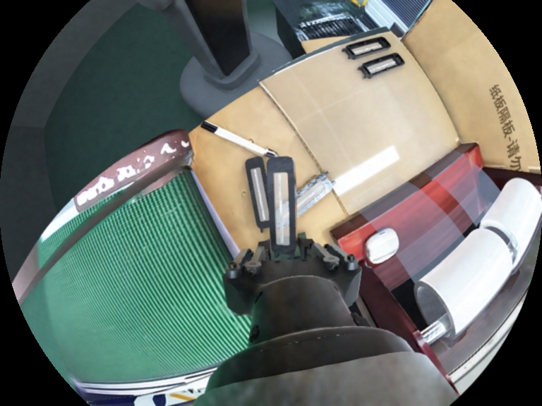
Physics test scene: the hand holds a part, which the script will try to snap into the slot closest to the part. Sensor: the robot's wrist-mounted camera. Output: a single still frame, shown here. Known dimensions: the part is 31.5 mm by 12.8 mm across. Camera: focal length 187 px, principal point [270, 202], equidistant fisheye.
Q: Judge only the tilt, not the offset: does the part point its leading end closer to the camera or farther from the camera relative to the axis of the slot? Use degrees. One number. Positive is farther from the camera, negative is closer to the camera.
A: +2.1
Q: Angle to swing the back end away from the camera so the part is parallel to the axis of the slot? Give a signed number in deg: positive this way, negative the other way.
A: +2.1
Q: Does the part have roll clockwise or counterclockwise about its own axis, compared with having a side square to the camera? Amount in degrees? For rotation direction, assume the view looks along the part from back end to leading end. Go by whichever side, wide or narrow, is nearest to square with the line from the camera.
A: clockwise, 14.8°
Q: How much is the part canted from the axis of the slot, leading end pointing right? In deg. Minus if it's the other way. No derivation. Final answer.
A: -13.6
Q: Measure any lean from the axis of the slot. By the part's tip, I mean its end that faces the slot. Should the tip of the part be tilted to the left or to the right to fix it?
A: The tip should be tilted to the right.
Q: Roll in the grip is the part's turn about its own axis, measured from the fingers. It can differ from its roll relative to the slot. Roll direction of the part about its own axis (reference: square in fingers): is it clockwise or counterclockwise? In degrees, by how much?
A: clockwise, 17.6°
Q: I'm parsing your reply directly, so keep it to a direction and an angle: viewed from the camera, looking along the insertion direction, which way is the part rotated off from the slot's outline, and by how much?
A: clockwise 11.3°
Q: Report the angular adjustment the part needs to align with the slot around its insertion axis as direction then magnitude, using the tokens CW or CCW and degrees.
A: CCW 11.3
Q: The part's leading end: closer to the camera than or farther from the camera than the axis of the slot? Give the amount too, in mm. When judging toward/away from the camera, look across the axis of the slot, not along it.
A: Can't tell exactly from this view: somewhere between 3.0 mm farther and 16.0 mm farther. I'd look again from closer, or from another side.
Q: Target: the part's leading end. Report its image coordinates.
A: [284, 257]
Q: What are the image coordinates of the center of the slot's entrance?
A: [289, 260]
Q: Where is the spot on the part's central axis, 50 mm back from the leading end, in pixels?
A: [283, 219]
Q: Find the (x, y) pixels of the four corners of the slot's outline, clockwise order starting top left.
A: [277, 260], [302, 254], [302, 259], [276, 265]
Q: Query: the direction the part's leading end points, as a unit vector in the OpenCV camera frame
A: [0.05, 0.99, 0.15]
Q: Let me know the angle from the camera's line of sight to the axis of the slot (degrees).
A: 64.8°
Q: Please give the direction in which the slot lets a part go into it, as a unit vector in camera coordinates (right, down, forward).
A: [0.28, 0.95, 0.12]
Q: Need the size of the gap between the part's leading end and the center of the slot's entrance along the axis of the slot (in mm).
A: 3.9 mm
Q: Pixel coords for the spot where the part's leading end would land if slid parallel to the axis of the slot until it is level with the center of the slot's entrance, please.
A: [285, 259]
